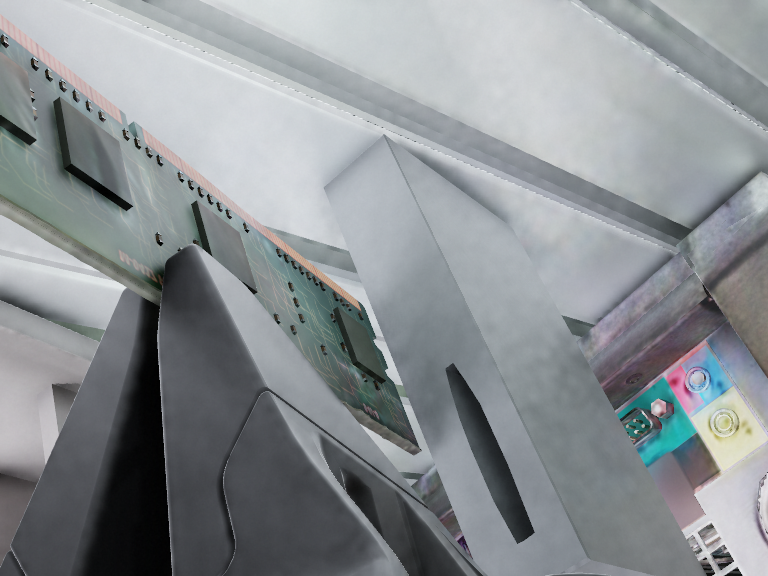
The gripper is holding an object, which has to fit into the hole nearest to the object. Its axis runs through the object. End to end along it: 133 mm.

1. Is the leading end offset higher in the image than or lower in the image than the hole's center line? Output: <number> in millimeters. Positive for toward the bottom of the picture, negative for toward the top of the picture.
-4.9
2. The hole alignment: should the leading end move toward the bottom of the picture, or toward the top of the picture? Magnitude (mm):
down, 4.9 mm
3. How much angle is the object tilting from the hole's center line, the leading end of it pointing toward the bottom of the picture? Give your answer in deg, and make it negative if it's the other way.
6.9
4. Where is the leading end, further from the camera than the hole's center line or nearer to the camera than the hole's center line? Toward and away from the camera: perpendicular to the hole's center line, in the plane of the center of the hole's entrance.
further
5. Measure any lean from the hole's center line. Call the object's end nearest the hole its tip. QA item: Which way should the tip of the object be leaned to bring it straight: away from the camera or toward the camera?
The tip should be leaned 6.6° toward the camera.
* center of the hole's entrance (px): (484, 447)
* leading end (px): (388, 376)
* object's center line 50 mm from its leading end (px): (204, 247)
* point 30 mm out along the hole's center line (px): (366, 402)
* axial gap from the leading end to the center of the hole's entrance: 3.4 mm
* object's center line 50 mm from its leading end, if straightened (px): (158, 280)
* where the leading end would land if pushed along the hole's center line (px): (399, 381)
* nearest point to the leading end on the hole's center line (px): (473, 442)
